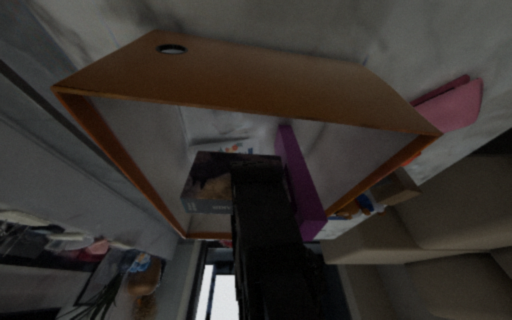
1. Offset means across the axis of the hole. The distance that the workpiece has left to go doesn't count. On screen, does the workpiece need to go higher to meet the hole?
No
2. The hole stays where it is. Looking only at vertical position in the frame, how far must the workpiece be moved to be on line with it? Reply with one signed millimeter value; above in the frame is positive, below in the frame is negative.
-7.2 mm
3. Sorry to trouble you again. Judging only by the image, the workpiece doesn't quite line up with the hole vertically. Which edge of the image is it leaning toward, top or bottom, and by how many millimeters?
Top, 7.2 mm
